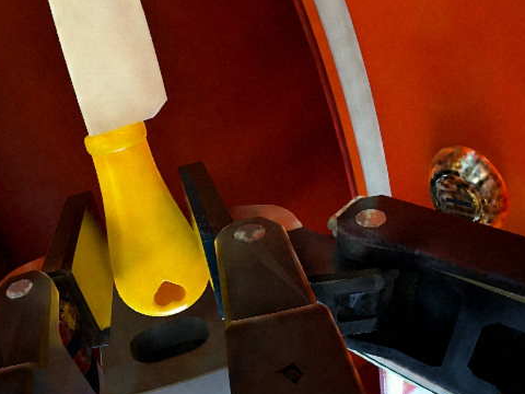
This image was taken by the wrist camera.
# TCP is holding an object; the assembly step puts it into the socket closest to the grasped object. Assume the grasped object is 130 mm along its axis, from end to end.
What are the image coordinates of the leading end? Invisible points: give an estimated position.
(173, 306)
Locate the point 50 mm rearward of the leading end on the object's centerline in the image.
(121, 150)
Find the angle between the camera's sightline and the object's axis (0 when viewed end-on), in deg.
50.7 degrees
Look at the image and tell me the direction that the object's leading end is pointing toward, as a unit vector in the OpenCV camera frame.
[0.25, 0.92, 0.30]
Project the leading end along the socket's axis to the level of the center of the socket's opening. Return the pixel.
(186, 344)
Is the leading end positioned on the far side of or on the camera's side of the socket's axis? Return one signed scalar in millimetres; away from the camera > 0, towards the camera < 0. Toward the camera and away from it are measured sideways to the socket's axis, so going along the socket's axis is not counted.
-5
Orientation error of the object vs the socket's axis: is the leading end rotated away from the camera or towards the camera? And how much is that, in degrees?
Towards, 1.9 degrees
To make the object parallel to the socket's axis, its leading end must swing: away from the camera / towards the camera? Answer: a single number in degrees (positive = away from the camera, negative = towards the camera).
1.9
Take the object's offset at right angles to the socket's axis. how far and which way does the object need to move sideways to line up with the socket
5 mm left
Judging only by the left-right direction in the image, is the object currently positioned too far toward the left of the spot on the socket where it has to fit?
No
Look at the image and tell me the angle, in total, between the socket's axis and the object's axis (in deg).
1.9 degrees
